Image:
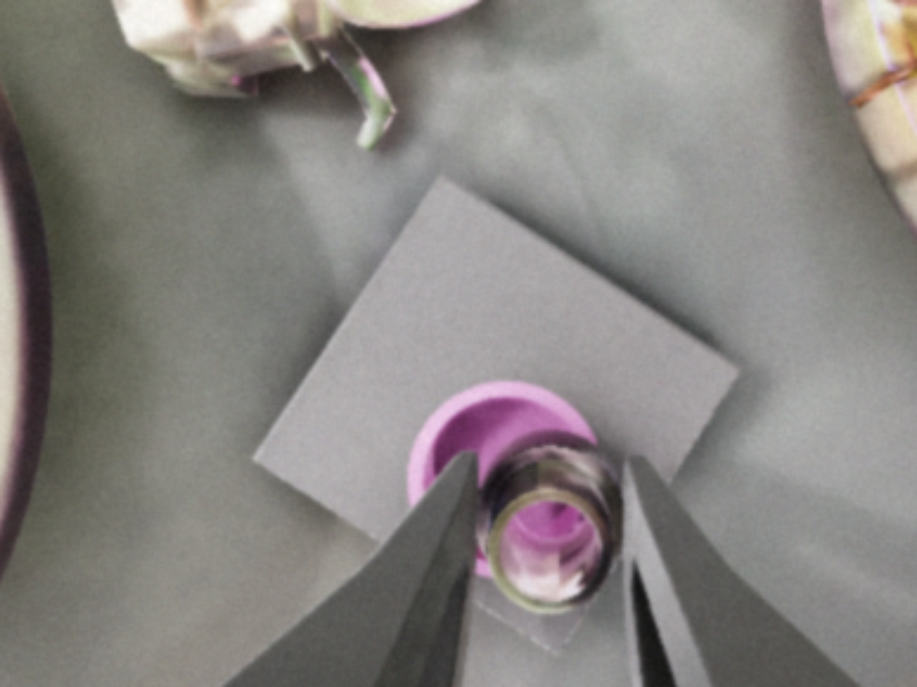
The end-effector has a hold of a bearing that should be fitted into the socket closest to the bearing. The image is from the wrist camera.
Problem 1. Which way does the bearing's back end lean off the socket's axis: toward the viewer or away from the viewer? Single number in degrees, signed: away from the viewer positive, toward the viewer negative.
1
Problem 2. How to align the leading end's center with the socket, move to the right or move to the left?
Left
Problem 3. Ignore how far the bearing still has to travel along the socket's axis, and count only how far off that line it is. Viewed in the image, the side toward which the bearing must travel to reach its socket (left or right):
Left
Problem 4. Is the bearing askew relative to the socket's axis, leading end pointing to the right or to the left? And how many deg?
Right, 1 deg
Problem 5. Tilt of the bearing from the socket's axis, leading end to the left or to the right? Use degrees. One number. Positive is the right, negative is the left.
1
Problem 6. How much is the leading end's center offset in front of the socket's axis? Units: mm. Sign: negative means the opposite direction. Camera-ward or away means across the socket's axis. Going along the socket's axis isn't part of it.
-1.7
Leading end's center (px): (550, 498)
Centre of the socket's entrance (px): (505, 479)
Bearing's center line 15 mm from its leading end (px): (550, 538)
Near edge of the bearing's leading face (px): (554, 428)
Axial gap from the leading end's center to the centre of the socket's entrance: 3.8 mm
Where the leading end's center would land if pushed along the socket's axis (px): (550, 490)
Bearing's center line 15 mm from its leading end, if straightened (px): (552, 536)
